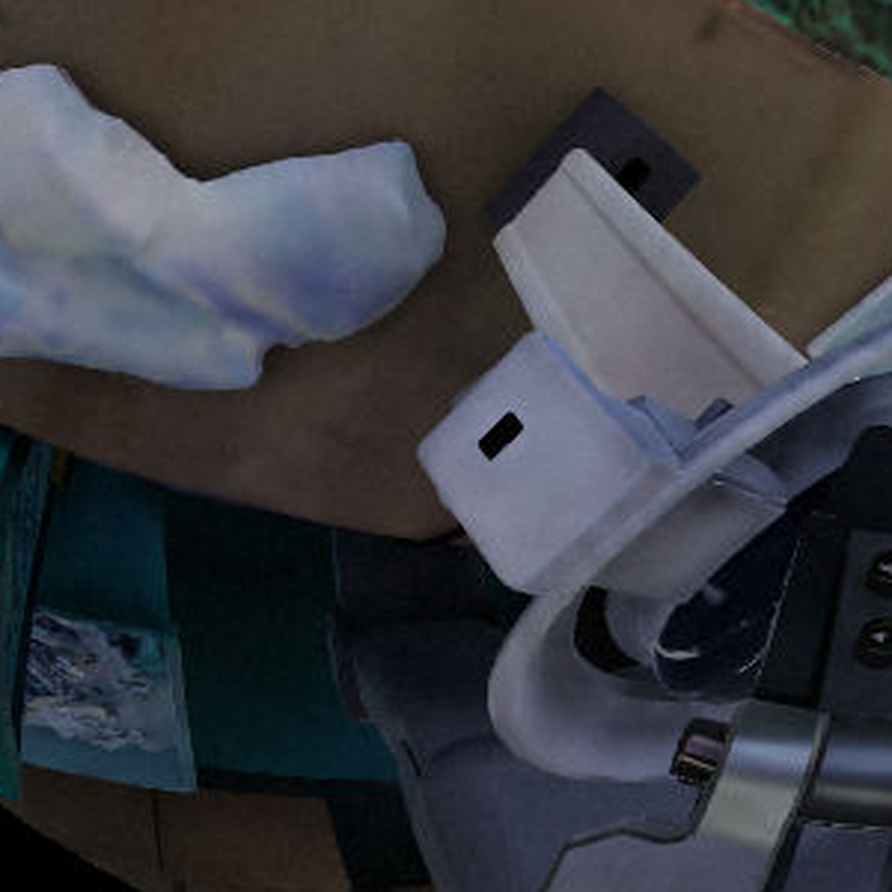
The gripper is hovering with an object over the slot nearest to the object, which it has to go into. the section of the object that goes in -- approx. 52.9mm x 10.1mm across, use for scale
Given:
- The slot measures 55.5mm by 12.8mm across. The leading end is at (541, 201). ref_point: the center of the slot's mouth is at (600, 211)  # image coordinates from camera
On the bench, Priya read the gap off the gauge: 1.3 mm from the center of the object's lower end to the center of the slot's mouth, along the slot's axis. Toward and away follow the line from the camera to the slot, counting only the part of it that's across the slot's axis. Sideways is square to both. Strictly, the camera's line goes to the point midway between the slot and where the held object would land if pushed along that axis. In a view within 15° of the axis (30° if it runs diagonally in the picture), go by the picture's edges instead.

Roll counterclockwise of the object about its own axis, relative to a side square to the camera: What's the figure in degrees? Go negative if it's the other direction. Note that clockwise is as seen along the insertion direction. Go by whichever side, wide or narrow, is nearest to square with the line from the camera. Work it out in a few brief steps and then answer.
Across its leading end, its midline runs from (498, 249) to (585, 151)
Square to the camera, that would run from (485, 237) to (596, 164)
So it's rolled about 17° counterclockwise
Answer: 17
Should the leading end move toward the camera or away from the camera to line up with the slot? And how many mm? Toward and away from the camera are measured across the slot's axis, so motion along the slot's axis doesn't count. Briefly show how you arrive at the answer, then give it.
Leading end at (541, 201), slot at (600, 211)
Gap along the axis ≈ 1.3 mm
Pushed straight in, it lands at (540, 200)
Its miss has a component of 45.9 px toward the camera
Scale that way ≈ 2.05 px/mm
Offset = 45.9 / 2.05 = 22.4 mm
Answer: 22.4 mm away
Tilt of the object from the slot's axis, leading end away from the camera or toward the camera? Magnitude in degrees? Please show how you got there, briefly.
If it were straight, the object would be seen about 32° from end-on
It's seen about 28° from end-on
Its back end leans 32 - 28 = 4° toward the camera, so its leading end points away from the camera
Answer: 4° away
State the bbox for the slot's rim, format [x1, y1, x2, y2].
[545, 153, 655, 266]
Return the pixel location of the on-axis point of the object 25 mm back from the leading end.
(560, 228)
